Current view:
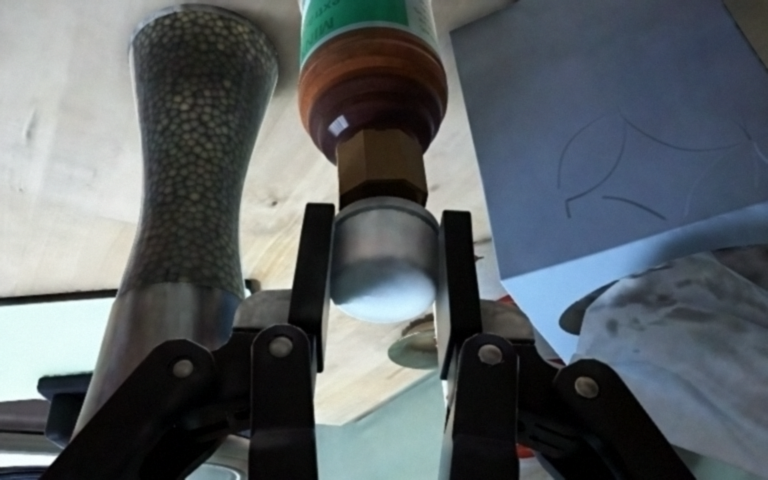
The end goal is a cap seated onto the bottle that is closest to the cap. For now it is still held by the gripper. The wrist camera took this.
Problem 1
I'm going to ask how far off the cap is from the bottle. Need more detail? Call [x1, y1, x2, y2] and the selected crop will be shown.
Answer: [280, 130, 510, 360]
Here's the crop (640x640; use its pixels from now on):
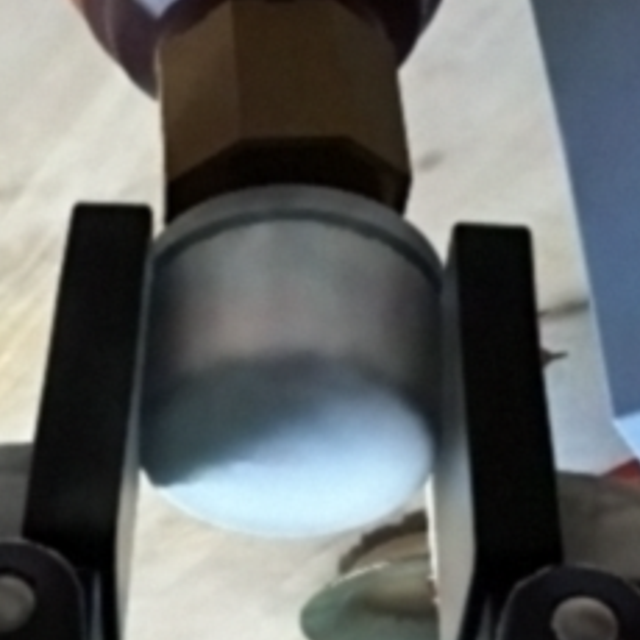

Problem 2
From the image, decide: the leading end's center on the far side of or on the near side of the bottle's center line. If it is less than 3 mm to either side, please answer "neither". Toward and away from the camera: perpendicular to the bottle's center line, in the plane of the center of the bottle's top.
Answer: Far side

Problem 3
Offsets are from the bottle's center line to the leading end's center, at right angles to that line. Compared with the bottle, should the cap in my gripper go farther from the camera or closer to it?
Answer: It should go closer to the camera.

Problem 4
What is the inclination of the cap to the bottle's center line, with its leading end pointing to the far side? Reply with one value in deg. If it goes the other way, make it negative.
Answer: +10

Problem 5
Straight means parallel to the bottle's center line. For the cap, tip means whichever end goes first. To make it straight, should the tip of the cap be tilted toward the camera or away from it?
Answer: The tip should be tilted 10° toward the camera.

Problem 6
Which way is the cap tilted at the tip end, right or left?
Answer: Right

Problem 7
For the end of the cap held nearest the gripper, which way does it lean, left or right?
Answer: left
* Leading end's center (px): (291, 294)
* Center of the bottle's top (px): (286, 210)
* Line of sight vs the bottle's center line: 55 deg
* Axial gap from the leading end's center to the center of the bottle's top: 5 mm
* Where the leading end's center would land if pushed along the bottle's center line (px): (287, 250)
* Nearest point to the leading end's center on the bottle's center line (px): (290, 255)
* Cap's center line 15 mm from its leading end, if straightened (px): (304, 432)
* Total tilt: 11 deg
